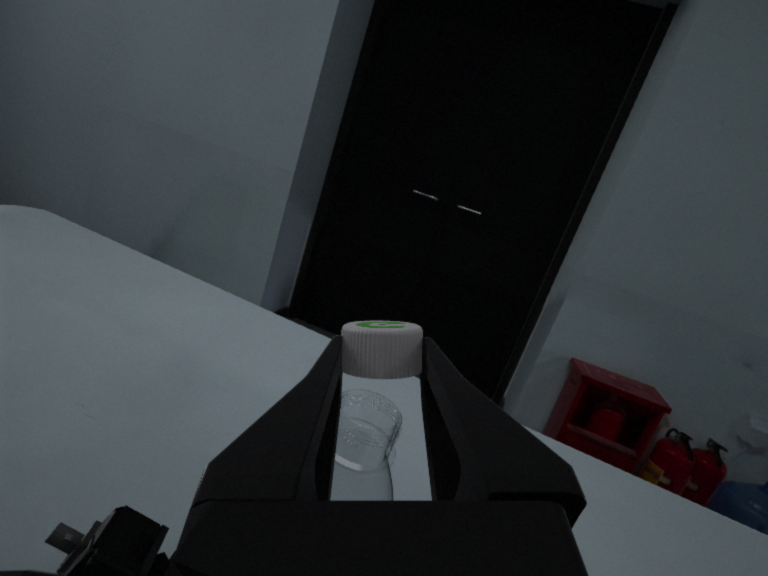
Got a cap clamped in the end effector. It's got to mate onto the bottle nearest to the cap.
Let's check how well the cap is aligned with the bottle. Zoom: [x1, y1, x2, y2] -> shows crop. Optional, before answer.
[280, 290, 460, 470]
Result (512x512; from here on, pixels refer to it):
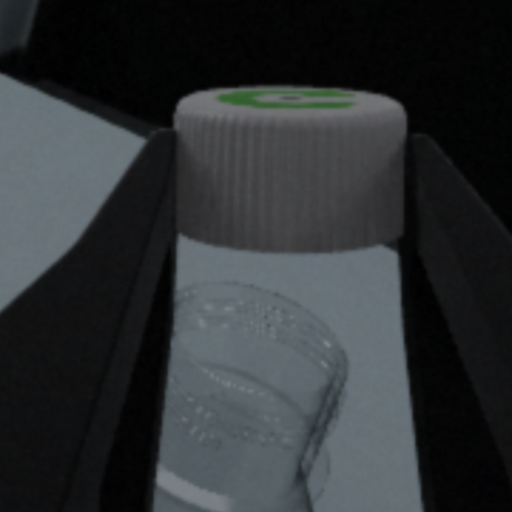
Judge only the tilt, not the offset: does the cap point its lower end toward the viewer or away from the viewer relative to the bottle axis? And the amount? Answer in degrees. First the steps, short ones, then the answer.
If it were straight, the cap would be seen about 65° from end-on
It's seen about 77° from end-on
Its tail end leans 77 - 65 = 12° away from the viewer, so its lower end points toward the viewer
=> 12 degrees toward
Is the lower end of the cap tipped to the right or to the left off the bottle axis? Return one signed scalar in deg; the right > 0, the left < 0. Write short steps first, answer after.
Lower end at (288, 223)
10 mm back along its center line: (290, 150)
If it were straight, that would be at (312, 158)
The difference has a component of 23.5 px to the left
At about 7.46 px/mm, that's 23.5 / 7.46 = 3.2 mm
Its tail end leans asin(3.2 / 10) = 19° that way, so its lower end points to the right
=> 19
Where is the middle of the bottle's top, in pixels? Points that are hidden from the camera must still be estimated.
(256, 335)
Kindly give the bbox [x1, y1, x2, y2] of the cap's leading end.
[171, 199, 405, 254]
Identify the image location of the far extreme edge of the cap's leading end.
(304, 199)
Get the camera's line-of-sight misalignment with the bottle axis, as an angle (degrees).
59
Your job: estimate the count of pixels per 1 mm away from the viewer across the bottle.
3.8
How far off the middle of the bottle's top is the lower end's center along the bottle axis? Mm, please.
17.6 mm
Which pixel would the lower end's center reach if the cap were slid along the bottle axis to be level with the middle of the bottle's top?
(249, 333)
